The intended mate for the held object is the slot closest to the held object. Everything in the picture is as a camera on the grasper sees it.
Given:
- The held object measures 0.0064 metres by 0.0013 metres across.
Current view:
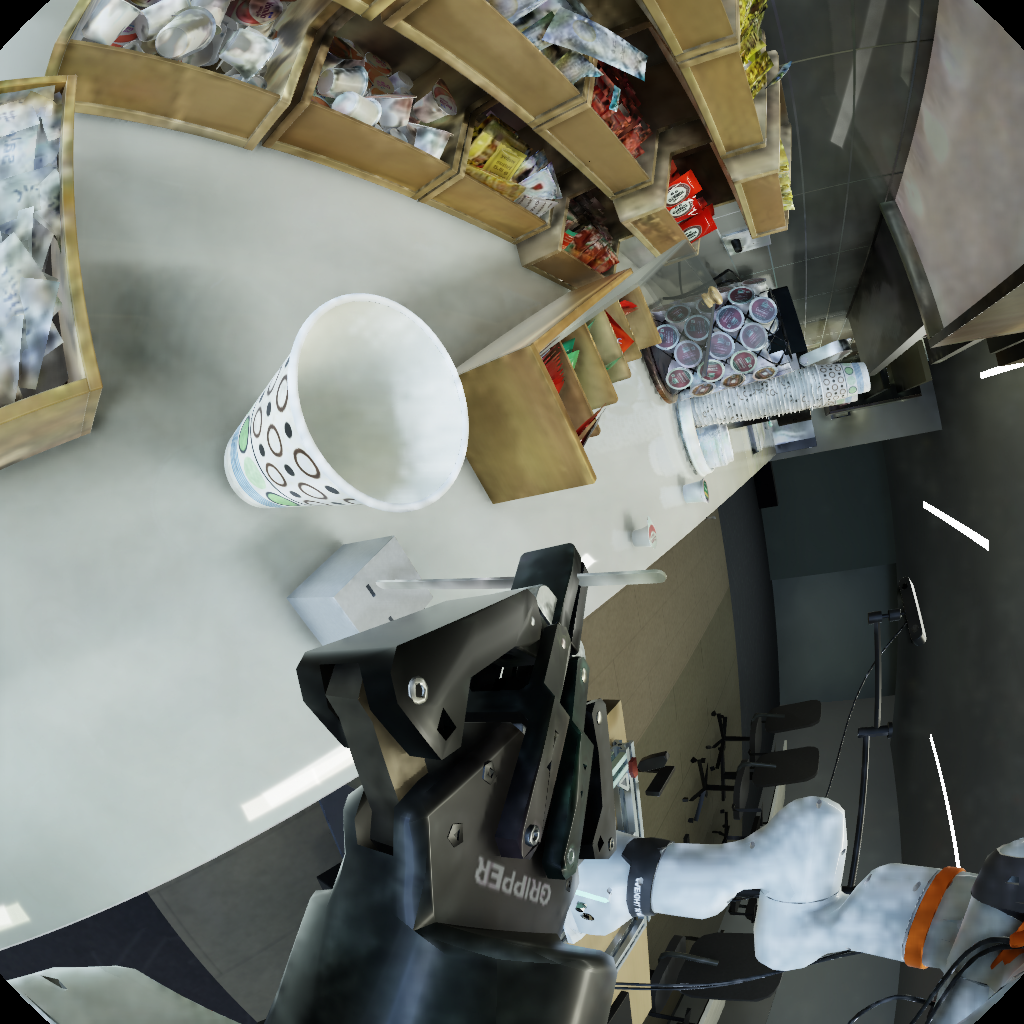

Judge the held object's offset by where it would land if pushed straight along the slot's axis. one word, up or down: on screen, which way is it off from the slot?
up
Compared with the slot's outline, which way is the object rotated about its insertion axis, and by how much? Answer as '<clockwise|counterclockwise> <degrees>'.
counterclockwise 16
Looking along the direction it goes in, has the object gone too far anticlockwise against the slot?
Yes
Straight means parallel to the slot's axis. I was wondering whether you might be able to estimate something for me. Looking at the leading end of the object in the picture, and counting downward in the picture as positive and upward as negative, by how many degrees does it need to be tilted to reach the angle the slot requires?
+2°
